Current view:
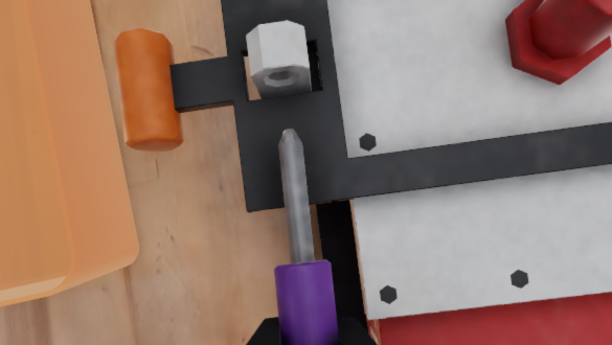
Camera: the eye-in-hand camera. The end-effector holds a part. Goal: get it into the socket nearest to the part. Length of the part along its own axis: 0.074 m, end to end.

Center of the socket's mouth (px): (281, 78)
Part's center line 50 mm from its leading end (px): (309, 325)
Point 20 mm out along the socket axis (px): (290, 149)
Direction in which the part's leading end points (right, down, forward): [-0.10, -0.99, 0.07]
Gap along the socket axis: 17 mm
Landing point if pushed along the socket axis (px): (280, 66)
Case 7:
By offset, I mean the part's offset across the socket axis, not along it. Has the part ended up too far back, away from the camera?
No
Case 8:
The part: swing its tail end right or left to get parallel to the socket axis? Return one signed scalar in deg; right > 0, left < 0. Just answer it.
1
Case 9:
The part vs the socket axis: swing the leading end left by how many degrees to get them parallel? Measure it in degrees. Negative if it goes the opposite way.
1
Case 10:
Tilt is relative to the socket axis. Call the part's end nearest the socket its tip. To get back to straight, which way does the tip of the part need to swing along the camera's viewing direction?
Toward the camera
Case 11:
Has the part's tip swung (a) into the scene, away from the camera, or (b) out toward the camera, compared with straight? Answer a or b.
a
